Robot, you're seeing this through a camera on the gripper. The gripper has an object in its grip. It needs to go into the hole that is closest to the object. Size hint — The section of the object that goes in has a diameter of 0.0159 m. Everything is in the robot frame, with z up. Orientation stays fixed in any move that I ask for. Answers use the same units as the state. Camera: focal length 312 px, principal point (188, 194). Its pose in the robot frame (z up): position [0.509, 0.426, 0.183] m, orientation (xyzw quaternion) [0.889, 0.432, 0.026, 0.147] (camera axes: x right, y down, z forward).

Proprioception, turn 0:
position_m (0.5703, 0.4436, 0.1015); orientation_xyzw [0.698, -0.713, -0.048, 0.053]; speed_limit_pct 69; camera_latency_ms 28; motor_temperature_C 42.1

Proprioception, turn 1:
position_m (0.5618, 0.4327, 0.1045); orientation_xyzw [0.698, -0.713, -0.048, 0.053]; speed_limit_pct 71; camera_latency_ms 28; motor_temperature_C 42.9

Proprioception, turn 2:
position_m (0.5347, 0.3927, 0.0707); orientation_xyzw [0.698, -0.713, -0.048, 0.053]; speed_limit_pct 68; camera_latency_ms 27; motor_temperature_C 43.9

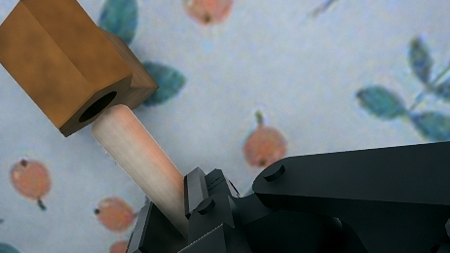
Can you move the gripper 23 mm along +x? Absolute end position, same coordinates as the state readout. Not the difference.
(0.5577, 0.3927, 0.0707)
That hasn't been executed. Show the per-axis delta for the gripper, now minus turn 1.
(-0.0271, -0.0400, -0.0338)
